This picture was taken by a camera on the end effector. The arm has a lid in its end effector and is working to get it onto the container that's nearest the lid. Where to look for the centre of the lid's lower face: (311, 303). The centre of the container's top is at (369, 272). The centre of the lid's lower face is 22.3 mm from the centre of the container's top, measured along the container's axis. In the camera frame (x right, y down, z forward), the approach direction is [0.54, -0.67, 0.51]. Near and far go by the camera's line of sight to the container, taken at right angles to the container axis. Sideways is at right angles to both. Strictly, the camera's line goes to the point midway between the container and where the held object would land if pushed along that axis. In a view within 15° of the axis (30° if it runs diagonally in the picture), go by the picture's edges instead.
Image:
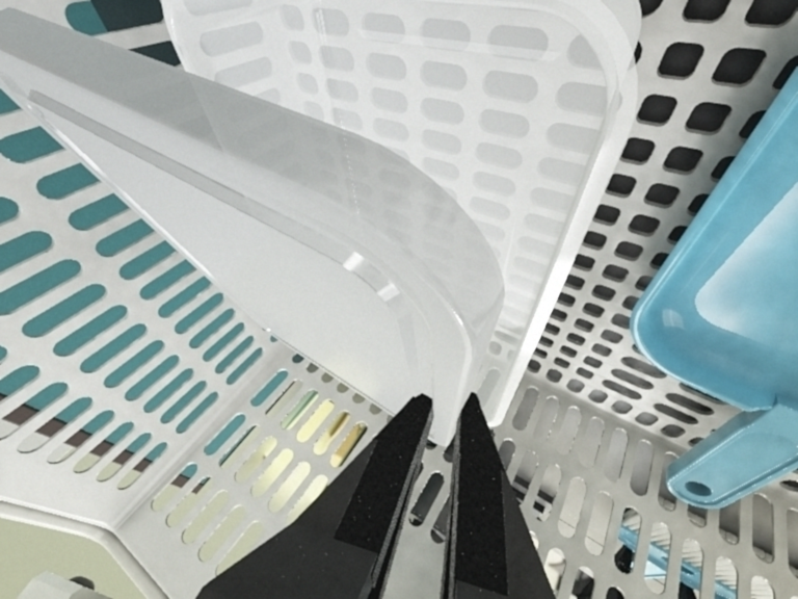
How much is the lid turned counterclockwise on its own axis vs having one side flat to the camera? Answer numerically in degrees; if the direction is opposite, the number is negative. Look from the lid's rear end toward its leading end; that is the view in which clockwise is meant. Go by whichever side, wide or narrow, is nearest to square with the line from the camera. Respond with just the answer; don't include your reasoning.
31
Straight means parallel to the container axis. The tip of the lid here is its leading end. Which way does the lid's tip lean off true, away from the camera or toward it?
Toward
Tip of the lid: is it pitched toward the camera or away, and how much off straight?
Toward, 9°
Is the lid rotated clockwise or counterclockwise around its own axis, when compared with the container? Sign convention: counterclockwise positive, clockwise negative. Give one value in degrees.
-5
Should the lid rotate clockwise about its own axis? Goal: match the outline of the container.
No
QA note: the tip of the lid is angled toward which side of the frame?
Left
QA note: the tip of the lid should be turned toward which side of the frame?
Right
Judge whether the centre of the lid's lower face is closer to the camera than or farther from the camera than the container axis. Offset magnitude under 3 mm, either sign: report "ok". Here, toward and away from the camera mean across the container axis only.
Farther
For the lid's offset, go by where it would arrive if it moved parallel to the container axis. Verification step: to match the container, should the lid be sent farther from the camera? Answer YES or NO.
NO
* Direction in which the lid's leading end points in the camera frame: [0.54, -0.76, 0.35]
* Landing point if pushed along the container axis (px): (343, 271)
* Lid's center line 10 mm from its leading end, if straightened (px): (296, 320)
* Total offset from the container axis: 17.7 mm
